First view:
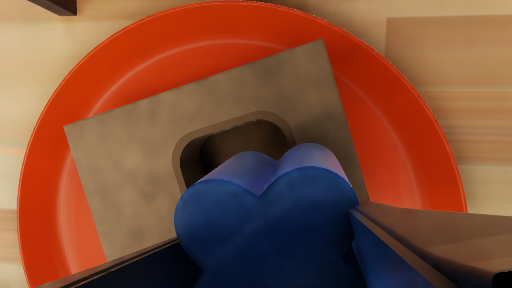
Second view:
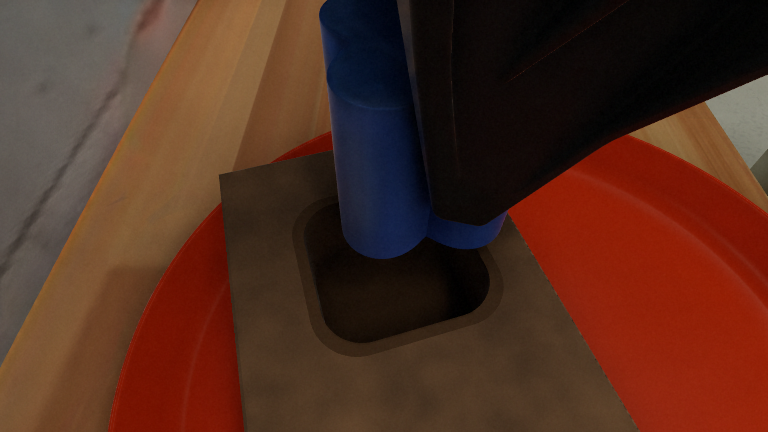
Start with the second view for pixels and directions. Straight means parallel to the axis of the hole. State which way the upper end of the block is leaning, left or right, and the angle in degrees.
Right, 2 degrees

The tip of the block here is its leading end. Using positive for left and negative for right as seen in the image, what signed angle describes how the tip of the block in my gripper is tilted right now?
2°

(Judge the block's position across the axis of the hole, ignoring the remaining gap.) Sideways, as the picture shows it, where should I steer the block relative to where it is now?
Further left

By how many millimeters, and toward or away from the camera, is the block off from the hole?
14.6 mm away from the camera.

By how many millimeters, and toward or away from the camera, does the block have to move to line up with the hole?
14.6 mm toward the camera.

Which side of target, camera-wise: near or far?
Far.

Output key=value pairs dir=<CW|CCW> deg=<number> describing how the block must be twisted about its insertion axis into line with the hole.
dir=CCW deg=9

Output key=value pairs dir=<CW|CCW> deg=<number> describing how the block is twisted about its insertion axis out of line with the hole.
dir=CW deg=9

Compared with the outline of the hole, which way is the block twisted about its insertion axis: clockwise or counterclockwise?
It's twisted clockwise.

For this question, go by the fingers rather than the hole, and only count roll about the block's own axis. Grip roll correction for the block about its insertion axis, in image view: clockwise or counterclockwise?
counterclockwise

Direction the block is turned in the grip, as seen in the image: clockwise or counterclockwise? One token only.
clockwise

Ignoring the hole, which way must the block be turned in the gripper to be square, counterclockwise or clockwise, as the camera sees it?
It must be turned counterclockwise in the gripper.
